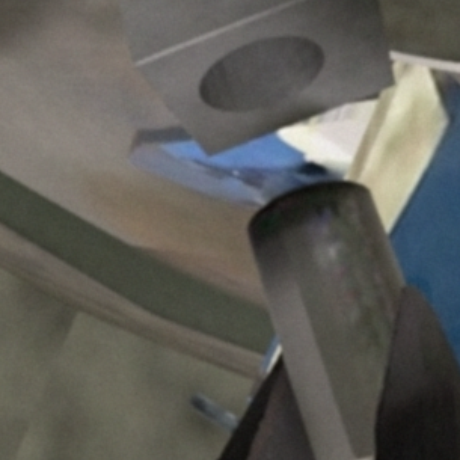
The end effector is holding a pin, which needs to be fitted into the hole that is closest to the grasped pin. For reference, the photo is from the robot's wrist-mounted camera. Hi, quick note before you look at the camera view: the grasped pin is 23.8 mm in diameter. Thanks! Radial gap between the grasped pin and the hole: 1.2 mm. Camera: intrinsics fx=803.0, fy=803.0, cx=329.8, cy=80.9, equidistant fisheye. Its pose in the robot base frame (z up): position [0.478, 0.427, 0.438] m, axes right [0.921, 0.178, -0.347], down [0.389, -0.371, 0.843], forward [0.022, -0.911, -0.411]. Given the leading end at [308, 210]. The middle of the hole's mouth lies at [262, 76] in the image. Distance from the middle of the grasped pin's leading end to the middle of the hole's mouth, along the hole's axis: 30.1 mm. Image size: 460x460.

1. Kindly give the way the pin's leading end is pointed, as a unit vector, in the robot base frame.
[-0.57, -0.25, -0.78]
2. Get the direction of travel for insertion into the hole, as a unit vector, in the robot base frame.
[-0.61, -0.19, -0.77]
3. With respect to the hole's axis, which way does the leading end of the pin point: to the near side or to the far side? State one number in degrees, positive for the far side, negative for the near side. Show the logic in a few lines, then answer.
If it were straight, the pin would be seen about 70° from end-on
It's seen about 66° from end-on
Its back end leans 70 - 66 = 4° to the near side, so its leading end points to the far side
So: 4
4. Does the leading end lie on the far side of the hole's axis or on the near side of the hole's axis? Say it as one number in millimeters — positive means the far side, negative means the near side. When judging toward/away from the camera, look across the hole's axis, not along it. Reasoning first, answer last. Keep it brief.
Leading end at [308, 210], hole at [262, 76]
Gap along the axis ≈ 30.1 mm
Pushed straight in, it lands at [261, 76]
Its miss has a component of 0.6 px to the near side
Scale that way ≈ 2.53 px/mm
Offset = 0.6 / 2.53 = 0.2 mm
So: -0.2
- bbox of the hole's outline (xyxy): [198, 35, 324, 112]
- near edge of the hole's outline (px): [250, 42]
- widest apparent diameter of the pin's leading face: 131 px
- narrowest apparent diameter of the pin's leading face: 54 px
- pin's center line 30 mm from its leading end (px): [360, 363]
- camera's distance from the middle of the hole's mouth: 16.0 cm
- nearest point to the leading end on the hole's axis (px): [310, 210]
